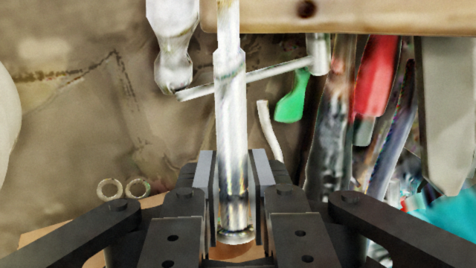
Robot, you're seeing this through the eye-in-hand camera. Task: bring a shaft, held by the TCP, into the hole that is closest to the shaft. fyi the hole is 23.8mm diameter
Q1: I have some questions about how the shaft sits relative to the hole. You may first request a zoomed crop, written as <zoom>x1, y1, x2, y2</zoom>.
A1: <zoom>140, 48, 360, 268</zoom>
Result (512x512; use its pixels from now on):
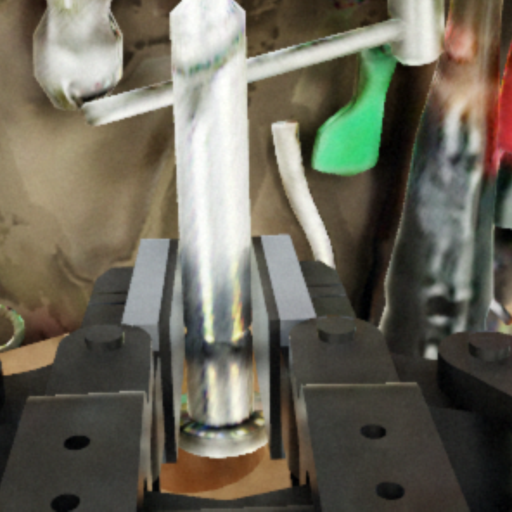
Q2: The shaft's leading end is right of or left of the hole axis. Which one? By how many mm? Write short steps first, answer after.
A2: Leading end at (221, 432), hole at (200, 451)
Gap along the axis ≈ 1.5 mm
Pushed straight in, it lands at (222, 439)
Its miss has a component of 23.3 px right
Scale that way ≈ 5.52 px/mm
Offset = 23.3 / 5.52 = 4.2 mm
Answer: 4.2 mm right
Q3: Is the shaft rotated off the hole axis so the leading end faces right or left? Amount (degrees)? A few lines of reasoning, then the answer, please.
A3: Leading end at (221, 432)
50 mm back along its center line: (212, 166)
If it were straight, that would be at (183, 171)
The difference has a component of 30.0 px right
At about 6.03 px/mm, that's 30.0 / 6.03 = 5.0 mm
Its tail end leans asin(5.0 / 50) = 6° that way, so its leading end points left
Answer: 6 deg left
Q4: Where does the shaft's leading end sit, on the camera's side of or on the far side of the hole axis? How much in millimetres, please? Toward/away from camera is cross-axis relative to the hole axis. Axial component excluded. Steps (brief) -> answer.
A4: Leading end at (221, 432), hole at (200, 451)
Gap along the axis ≈ 1.5 mm
Pushed straight in, it lands at (222, 439)
Its miss has a component of 8.1 px away from the camera
Scale that way ≈ 3.13 px/mm
Offset = 8.1 / 3.13 = 2.6 mm
Answer: 2.6 mm to the far side
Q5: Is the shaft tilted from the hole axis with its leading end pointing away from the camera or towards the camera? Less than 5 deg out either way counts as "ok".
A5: ok
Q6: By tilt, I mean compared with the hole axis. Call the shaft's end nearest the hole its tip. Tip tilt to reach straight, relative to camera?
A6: 2° away from the camera.
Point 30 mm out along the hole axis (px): (177, 299)
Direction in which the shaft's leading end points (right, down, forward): [0.03, 0.96, 0.28]
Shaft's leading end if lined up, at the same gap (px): (199, 444)
